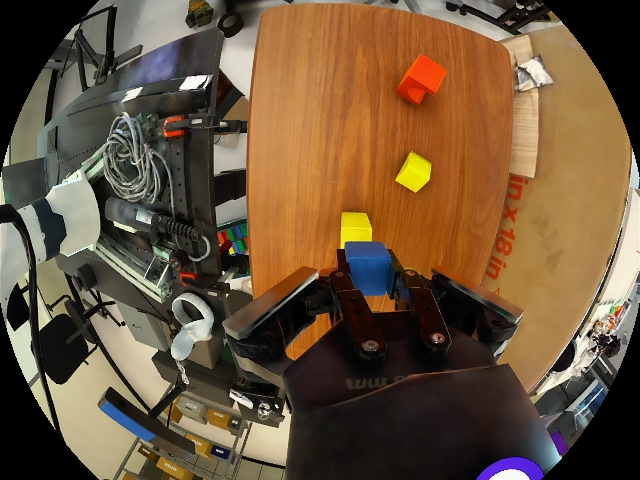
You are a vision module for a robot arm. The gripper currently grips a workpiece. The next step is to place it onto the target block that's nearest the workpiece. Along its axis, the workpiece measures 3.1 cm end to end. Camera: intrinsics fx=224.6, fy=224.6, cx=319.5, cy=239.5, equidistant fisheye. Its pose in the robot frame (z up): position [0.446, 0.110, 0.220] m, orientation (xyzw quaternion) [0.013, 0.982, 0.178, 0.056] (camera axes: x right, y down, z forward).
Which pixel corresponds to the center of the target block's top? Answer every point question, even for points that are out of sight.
(356, 242)

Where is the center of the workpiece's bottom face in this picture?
(361, 258)

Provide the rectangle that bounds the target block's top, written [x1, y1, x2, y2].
[340, 227, 372, 257]

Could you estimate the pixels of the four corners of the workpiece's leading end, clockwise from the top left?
(343, 240), (382, 241), (378, 275), (341, 275)

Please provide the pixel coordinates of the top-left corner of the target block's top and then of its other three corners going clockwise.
(340, 227), (372, 228), (370, 257), (340, 256)

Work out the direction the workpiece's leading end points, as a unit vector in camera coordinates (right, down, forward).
[0.04, -0.35, 0.94]

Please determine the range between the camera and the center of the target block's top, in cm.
21.1 cm

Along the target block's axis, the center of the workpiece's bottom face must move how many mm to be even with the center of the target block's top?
Hard to tell at this size: about 26 to 48 mm. A closer look would help.

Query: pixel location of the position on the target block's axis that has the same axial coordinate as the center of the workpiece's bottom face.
(358, 259)

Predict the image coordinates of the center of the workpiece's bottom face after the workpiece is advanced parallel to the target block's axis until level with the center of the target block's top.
(359, 242)

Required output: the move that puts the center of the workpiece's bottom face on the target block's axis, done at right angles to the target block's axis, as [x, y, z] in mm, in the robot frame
[2.9, 0.5, 0.0]

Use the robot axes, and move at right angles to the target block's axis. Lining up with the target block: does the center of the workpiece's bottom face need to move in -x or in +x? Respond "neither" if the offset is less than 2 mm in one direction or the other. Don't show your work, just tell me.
+x

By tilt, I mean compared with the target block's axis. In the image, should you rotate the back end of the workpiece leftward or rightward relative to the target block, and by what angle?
Leftward, 4°

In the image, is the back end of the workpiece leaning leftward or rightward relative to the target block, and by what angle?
Rightward, 4°

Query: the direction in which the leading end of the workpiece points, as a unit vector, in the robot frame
[0.06, 0.00, -1.00]

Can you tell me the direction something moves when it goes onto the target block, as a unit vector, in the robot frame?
[0.00, 0.00, -1.00]

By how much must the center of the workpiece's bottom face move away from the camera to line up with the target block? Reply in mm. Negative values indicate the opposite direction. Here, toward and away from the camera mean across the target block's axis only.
+0.1

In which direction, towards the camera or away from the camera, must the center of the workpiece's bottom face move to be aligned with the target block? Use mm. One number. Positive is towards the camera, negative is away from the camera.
-0.1
